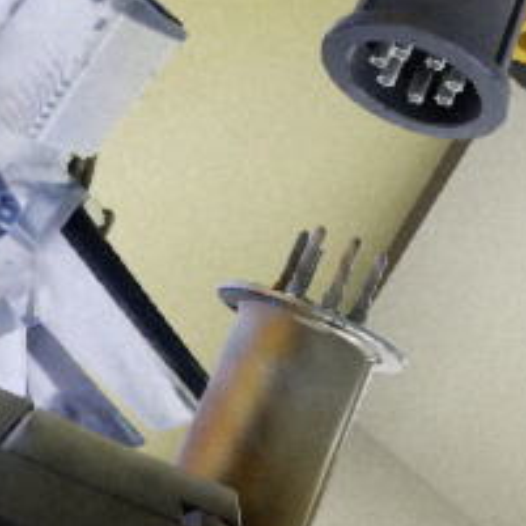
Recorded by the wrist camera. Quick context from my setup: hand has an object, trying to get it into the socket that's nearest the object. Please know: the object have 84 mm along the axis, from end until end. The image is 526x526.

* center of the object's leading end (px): [345, 246]
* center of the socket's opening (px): [412, 86]
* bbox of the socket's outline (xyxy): [346, 42, 479, 125]
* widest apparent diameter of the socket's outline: 142 px
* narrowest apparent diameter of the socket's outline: 68 px
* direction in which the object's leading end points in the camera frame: [0.36, -0.89, 0.28]
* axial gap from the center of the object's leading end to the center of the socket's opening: 25 mm
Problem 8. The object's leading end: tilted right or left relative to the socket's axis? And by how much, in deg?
0°
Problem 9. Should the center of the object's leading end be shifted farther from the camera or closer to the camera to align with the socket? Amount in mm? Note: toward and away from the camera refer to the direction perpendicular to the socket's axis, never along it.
7 mm closer
